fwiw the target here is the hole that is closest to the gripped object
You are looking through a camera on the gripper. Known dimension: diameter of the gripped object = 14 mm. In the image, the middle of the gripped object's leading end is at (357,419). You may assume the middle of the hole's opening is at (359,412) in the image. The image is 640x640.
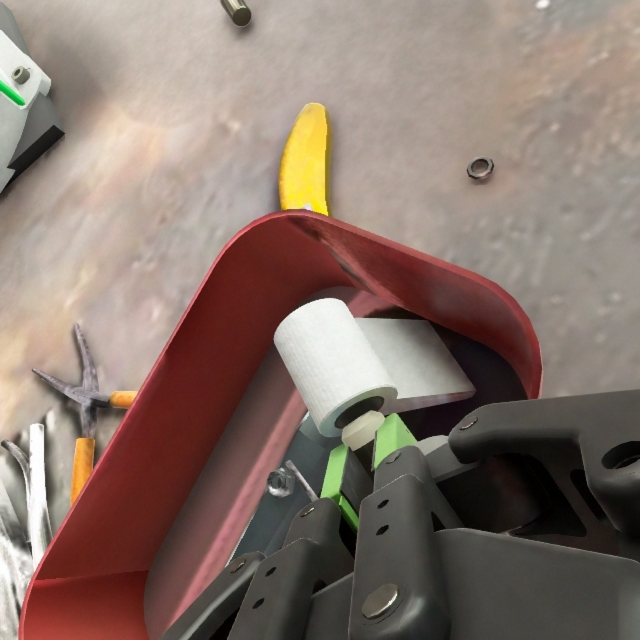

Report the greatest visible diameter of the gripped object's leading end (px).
43 px
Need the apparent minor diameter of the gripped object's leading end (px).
2 px
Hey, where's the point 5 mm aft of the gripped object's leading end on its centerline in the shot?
(366,434)
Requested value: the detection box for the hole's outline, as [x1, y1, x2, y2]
[337, 398, 381, 426]
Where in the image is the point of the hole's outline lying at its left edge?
(338,424)
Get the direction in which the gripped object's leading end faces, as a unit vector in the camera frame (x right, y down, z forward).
[-0.54, -0.83, 0.13]
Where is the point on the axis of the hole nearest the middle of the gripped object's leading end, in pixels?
(363,419)
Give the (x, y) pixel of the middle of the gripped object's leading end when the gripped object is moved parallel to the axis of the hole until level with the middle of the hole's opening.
(353,412)
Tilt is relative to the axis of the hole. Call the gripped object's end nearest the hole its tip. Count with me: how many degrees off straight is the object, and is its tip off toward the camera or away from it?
23 degrees, toward the camera.
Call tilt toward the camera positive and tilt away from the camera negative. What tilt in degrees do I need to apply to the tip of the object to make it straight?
-23°
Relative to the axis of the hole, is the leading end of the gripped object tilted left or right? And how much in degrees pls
Left, 4°
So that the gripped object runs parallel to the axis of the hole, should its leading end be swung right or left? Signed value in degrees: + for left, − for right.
-4
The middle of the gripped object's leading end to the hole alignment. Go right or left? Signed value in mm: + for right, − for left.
+1.6
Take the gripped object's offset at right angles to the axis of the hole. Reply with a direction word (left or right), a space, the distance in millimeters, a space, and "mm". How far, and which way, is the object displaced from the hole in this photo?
left 1.6 mm
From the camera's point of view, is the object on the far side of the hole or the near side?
The near side
